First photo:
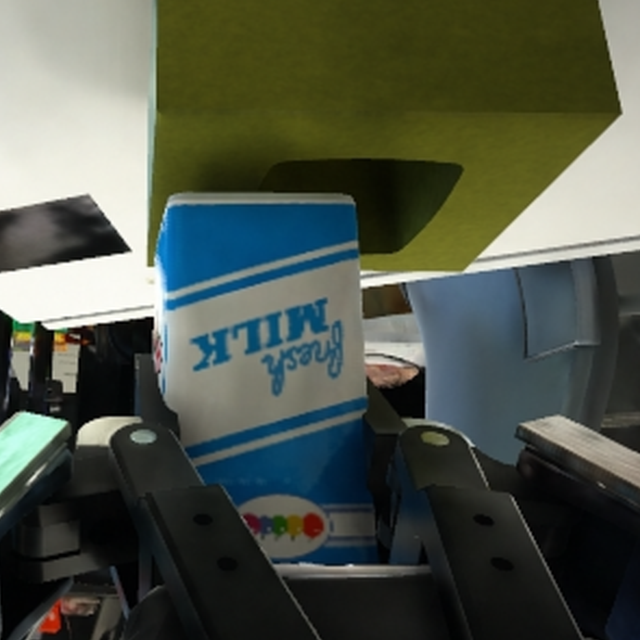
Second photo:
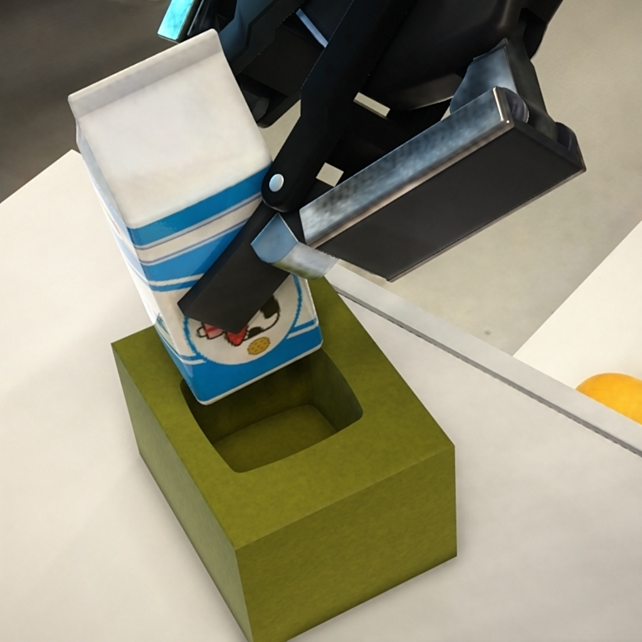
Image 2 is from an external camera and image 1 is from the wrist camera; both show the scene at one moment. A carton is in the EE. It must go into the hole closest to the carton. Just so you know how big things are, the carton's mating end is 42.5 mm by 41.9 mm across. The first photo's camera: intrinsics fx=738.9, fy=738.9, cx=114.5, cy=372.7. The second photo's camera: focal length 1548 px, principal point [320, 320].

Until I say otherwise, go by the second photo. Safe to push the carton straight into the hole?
No. Tilt the carton's rear end 6° right and 4° away from the camera, pivoting on its leading end. Shift the carton 6 mm right and 22 mm toward the camera. Then push it straight in.

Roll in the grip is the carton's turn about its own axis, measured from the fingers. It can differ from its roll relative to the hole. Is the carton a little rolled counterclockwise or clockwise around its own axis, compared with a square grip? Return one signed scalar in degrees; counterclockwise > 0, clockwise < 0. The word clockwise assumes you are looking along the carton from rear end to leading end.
0

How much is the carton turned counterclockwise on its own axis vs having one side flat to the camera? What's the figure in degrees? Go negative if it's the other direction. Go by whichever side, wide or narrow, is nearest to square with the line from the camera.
10

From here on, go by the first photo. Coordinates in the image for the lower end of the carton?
[244, 226]

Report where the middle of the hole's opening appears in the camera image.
[342, 212]

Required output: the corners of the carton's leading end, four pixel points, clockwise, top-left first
[167, 189], [357, 189], [305, 255], [154, 255]

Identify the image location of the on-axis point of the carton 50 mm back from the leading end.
[252, 446]

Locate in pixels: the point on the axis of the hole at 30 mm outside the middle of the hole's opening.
[351, 335]

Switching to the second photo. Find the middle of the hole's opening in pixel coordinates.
[270, 398]

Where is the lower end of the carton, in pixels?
[238, 334]

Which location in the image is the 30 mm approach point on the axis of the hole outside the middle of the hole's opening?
[259, 326]

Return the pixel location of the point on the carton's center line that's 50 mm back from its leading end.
[197, 220]

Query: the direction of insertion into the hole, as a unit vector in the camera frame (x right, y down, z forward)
[0.08, 0.68, 0.73]

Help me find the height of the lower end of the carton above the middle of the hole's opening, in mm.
5 mm

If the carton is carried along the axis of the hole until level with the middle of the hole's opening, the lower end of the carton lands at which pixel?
[239, 345]

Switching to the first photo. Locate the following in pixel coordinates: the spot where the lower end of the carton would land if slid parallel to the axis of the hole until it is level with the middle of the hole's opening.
[243, 208]
